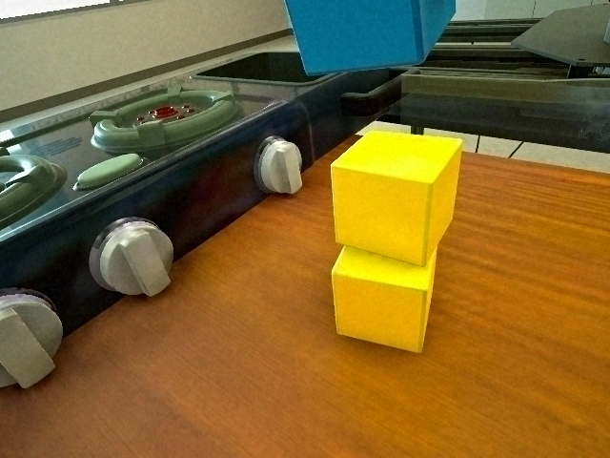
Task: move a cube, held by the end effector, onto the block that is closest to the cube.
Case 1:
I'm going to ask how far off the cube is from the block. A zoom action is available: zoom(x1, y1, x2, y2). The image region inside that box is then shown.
zoom(190, 0, 530, 340)
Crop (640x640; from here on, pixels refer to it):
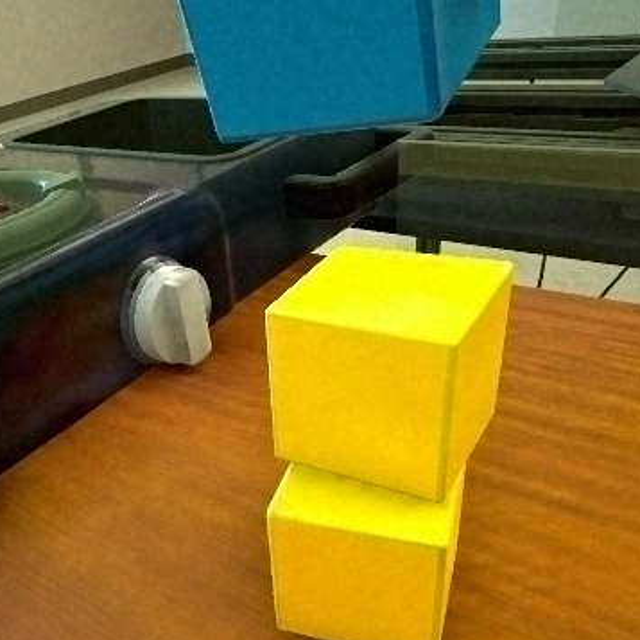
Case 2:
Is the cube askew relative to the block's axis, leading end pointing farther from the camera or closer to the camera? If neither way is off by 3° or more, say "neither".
Farther
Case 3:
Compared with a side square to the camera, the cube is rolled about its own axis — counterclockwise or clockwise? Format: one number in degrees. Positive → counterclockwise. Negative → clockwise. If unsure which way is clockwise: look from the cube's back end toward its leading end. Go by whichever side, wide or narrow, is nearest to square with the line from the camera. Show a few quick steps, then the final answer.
Across its leading end, its midline runs from (262, 99) to (474, 69)
Square to the camera, that would run from (252, 117) to (476, 51)
So it's rolled about 24° clockwise
Final answer: -24
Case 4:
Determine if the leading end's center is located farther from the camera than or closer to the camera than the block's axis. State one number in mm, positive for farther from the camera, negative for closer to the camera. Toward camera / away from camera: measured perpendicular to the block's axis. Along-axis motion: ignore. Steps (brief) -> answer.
Leading end at (359, 85), block at (390, 285)
Gap along the axis ≈ 29.2 mm
Pushed straight on, it lands at (359, 291)
Its miss has a component of 5.0 px closer to the camera
Scale that way ≈ 2.66 px/mm
Offset = 5.0 / 2.66 = 1.9 mm
Final answer: -1.9
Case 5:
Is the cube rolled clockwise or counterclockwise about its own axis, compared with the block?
Counterclockwise
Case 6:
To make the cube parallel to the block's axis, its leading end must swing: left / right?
Left
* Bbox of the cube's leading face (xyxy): [216, 24, 502, 146]
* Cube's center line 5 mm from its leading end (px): (352, 45)
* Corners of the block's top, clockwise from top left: (259, 311), (338, 242), (516, 260), (461, 343)
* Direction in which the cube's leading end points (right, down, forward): [0.30, 0.70, 0.65]
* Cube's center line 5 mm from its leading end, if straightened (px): (359, 42)
